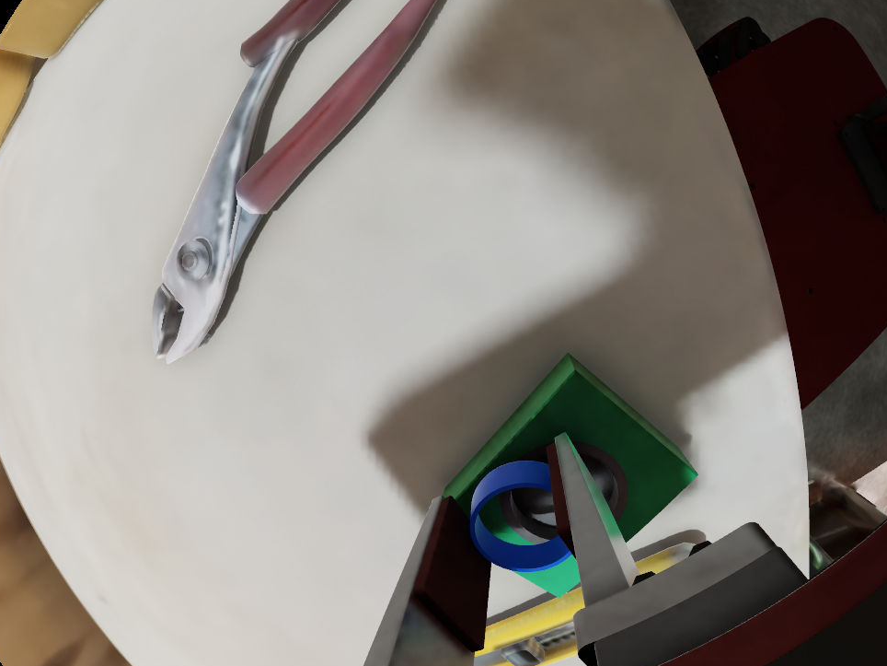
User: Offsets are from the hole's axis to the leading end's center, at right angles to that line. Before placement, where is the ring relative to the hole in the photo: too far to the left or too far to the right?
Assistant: It's too far to the left.
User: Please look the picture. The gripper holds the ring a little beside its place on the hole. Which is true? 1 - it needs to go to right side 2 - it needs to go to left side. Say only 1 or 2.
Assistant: 1
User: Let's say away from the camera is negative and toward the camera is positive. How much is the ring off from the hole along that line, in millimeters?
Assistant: +3.6 mm
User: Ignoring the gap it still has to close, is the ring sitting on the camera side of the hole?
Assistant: Yes
